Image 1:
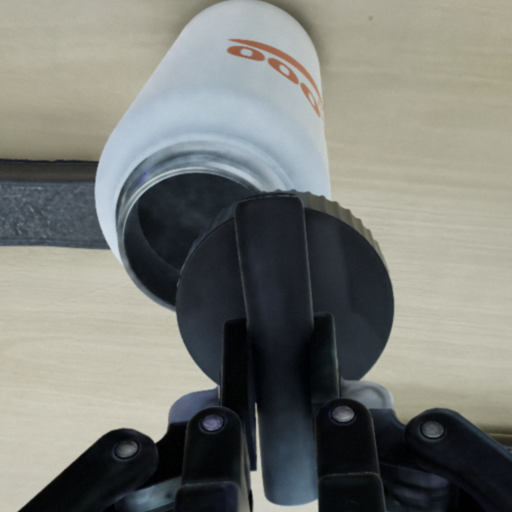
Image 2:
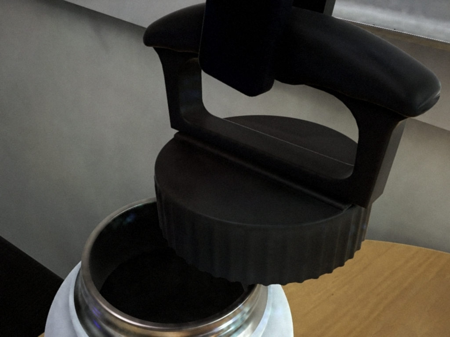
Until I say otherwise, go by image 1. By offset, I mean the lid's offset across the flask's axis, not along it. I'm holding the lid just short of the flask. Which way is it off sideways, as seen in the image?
Right.
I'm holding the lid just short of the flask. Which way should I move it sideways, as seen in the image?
Left.
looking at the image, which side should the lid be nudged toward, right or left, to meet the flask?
left
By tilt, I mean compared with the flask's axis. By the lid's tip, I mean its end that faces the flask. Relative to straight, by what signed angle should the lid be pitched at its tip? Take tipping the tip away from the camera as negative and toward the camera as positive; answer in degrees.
+8°
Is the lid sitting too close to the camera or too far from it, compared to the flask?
Too far
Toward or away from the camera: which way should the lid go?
Toward the camera
